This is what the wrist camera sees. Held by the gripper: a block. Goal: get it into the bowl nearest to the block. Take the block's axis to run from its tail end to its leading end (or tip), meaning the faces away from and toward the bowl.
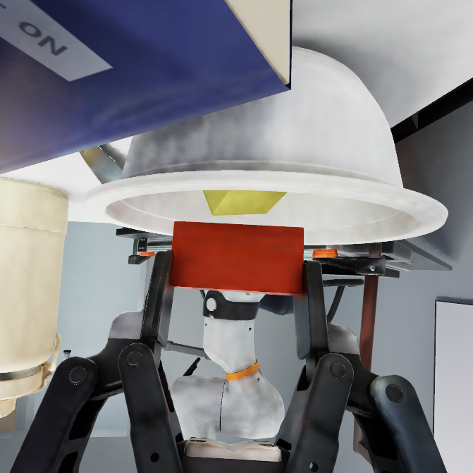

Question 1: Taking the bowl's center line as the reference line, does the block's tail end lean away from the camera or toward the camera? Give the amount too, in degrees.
toward, 5°

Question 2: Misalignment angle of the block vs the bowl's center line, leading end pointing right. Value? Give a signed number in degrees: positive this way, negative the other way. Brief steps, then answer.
Leading end at [237, 230]
20 mm back along its center line: [235, 271]
If it were straight, that would be at [235, 271]
The difference has a component of 0.1 px right
At about 2.08 px/mm, that's 0.1 / 2.08 = 0.0 mm
Its tail end leans asin(0.0 / 20) = 0° that way
So: 0
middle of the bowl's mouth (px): [251, 227]
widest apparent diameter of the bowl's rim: 309 px
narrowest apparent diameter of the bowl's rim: 53 px
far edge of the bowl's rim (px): [248, 242]
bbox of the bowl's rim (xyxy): [106, 188, 415, 243]
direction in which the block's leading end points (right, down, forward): [0.07, -0.99, 0.15]
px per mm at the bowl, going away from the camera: 0.3
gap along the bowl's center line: 2.8 mm
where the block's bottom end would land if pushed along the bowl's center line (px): [238, 224]
